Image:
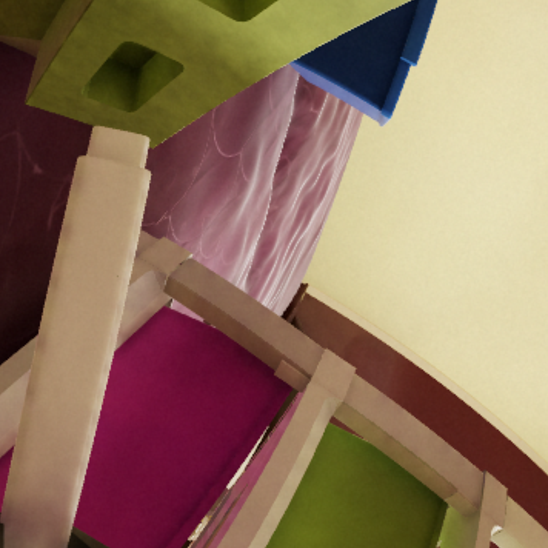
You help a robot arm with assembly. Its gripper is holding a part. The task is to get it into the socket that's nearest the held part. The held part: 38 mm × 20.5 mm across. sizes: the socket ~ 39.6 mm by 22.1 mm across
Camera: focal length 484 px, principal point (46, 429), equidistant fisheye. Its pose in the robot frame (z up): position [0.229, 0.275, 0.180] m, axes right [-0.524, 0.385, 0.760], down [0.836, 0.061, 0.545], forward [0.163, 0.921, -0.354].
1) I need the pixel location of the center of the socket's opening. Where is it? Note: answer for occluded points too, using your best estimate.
(129, 80)
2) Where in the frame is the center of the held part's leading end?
(118, 153)
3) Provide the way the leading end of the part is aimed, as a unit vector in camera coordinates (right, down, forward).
[0.21, -0.96, -0.17]
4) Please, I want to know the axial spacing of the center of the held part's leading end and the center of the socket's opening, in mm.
32.2 mm
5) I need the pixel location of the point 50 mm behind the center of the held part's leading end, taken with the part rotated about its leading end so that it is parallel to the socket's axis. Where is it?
(90, 305)
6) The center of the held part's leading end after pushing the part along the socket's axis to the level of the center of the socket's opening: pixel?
(131, 75)
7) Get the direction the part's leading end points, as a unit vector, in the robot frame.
[-0.94, -0.14, -0.30]
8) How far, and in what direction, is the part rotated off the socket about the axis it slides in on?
21.3 degrees counterclockwise
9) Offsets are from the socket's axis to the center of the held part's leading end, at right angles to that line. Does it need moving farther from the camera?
Yes.
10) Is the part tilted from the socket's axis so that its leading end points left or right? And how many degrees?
Right, 1.8°
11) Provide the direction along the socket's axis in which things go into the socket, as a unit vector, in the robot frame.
[-0.93, -0.08, -0.36]
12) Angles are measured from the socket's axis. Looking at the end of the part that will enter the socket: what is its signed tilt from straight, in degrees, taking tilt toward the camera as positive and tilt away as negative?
4.0°
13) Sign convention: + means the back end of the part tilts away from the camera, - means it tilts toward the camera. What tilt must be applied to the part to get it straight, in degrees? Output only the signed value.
-4.0
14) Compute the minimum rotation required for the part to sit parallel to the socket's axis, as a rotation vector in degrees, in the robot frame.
[1, -3, -3]
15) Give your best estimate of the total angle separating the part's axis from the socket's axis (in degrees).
4.4°
